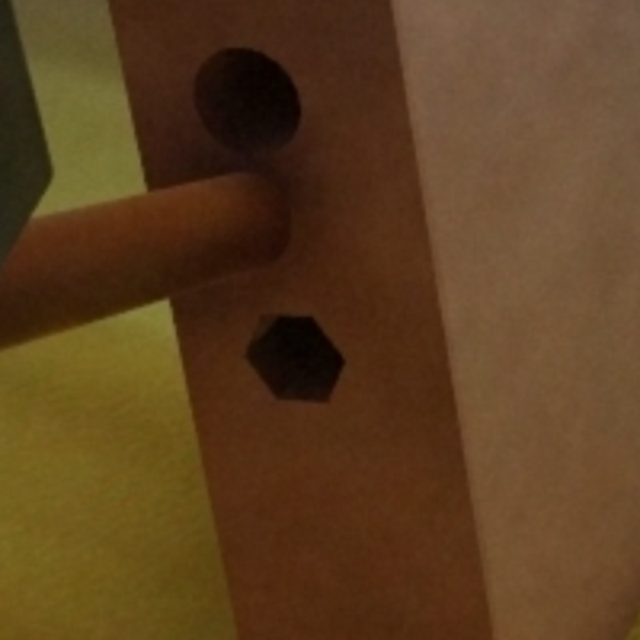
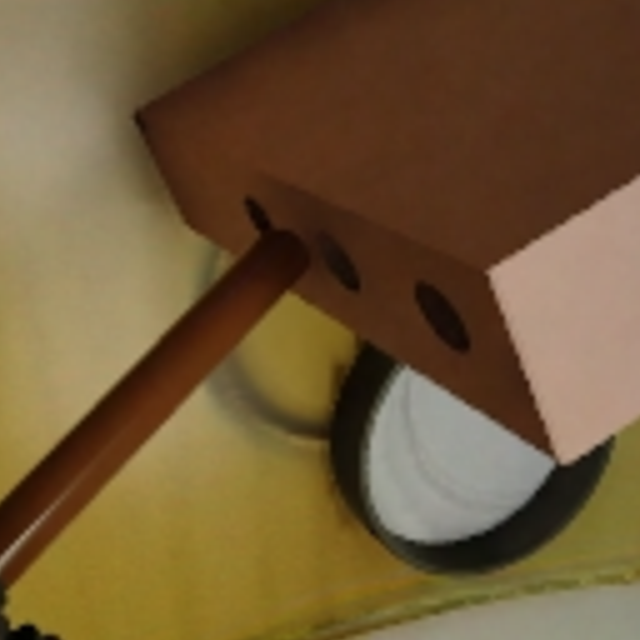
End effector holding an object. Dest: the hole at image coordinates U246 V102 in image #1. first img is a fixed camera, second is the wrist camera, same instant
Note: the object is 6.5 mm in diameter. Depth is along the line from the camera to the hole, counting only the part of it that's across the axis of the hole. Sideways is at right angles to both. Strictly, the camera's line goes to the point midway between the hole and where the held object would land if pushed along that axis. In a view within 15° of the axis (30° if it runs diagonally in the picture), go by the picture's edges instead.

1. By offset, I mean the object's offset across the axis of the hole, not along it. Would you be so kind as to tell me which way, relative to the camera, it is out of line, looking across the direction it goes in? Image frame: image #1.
Away from the camera
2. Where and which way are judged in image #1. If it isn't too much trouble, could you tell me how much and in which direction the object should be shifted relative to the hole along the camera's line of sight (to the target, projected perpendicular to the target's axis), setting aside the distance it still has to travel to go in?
5.4 mm toward the camera
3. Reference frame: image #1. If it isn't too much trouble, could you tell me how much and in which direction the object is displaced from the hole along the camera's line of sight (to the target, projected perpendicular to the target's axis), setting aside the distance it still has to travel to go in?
5.4 mm away from the camera
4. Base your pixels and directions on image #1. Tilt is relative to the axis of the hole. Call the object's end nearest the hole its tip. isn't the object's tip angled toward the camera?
no
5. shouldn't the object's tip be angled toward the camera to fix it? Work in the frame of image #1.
yes
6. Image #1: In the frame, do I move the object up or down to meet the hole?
up
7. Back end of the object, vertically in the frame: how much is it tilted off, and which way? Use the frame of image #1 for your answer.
12°, up
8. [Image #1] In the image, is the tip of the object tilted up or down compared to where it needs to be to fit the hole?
down
